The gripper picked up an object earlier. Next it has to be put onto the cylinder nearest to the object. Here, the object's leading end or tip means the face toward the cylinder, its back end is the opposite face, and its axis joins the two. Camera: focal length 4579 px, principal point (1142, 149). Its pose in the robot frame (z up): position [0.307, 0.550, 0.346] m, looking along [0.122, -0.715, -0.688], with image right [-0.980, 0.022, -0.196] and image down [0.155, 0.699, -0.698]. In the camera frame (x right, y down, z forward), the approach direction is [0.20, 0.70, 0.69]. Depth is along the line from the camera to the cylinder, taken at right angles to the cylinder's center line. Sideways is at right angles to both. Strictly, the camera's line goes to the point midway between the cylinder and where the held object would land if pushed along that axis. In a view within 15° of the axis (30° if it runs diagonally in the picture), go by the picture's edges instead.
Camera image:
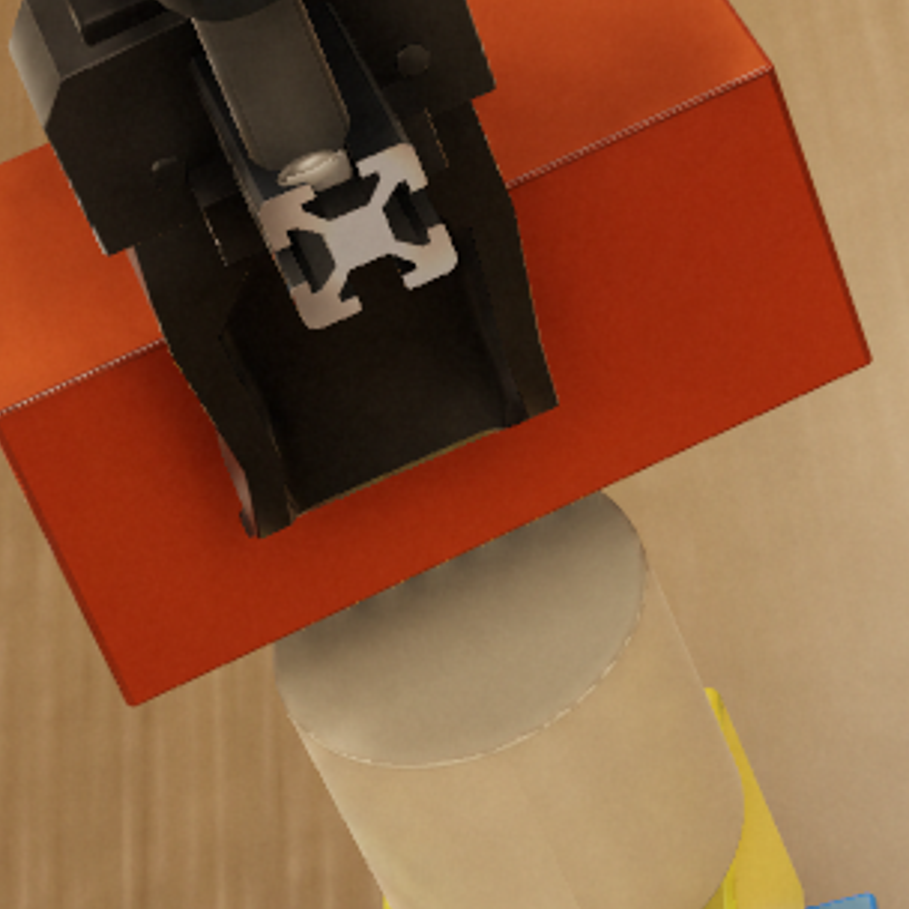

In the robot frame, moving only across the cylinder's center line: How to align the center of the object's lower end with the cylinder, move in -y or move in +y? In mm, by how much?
10.6 mm +y
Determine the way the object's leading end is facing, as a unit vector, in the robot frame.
[-0.01, 0.10, -1.00]
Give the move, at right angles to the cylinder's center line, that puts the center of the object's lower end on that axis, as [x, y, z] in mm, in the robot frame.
[1.5, 10.6, 0.0]
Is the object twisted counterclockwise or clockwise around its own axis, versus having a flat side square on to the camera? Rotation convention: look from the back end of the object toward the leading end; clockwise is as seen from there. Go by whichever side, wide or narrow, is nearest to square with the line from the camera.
Counterclockwise
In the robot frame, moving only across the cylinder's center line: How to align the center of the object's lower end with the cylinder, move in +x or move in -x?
+x
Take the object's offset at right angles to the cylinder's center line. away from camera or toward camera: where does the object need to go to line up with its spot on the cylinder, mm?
toward camera, 9.2 mm
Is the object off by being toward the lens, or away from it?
Away from the lens, 9.2 mm.
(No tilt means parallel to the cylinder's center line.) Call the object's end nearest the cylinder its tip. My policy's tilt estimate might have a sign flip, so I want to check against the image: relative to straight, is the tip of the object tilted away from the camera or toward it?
The tip is tilted toward the camera.
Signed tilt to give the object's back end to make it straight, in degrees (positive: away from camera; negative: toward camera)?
-5°
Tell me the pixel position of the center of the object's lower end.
(452, 426)
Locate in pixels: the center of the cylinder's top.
(457, 609)
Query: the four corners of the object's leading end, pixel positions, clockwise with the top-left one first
(41, 484), (745, 167), (877, 366), (130, 711)
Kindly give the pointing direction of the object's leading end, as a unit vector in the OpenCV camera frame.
[0.21, 0.76, 0.62]
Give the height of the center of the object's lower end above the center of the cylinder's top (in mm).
9.0
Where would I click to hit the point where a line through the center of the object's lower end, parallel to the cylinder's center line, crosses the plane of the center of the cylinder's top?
(487, 502)
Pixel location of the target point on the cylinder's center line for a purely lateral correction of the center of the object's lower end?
(421, 533)
